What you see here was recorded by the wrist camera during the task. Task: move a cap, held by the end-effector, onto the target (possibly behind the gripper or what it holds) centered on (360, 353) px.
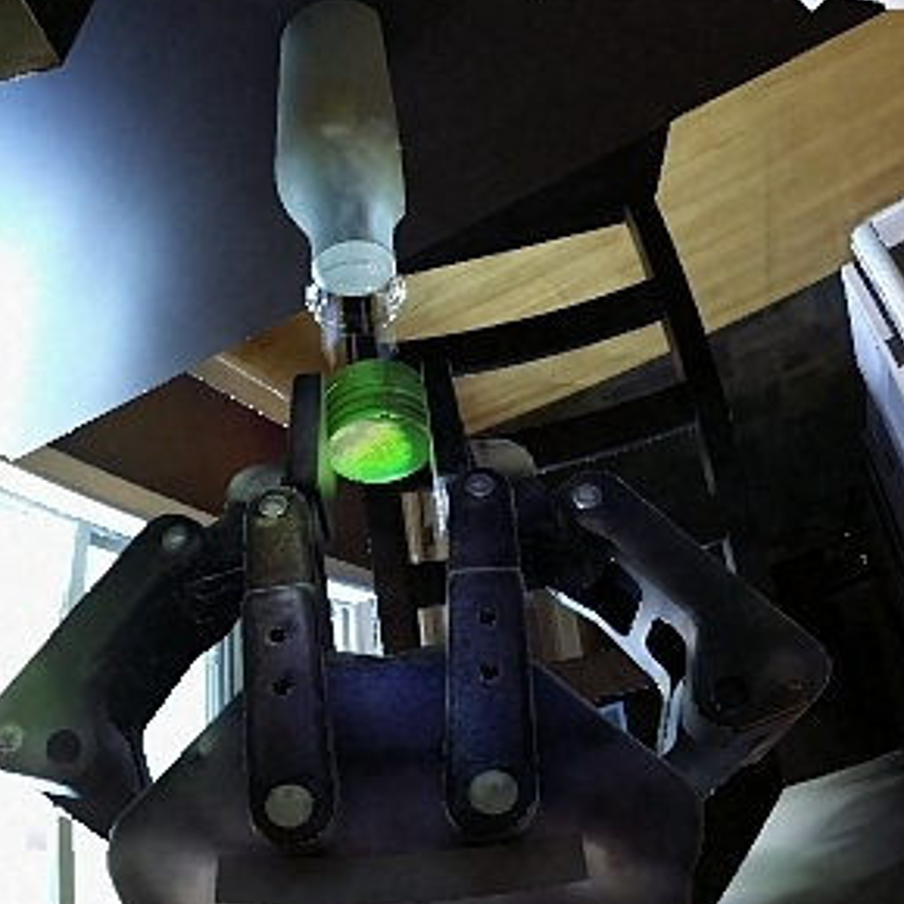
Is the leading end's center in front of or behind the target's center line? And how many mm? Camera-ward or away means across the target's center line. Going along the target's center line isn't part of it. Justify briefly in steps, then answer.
Leading end at (374, 395), target at (360, 353)
Gap along the axis ≈ 21.1 mm
Pushed straight on, it lands at (367, 325)
Its miss has a component of 26.7 px toward the viewer
Scale that way ≈ 2.15 px/mm
Offset = 26.7 / 2.15 = 12.4 mm
=> 12.4 mm in front
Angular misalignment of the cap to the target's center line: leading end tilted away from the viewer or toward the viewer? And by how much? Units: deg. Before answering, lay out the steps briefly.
If it were straight, the cap would be seen about 60° from end-on
It's seen about 49° from end-on
Its back end leans 60 - 49 = 11° toward the viewer, so its leading end points away from the viewer
=> 11 degrees away
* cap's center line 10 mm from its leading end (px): (377, 427)
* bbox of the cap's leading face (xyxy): [321, 358, 426, 428]
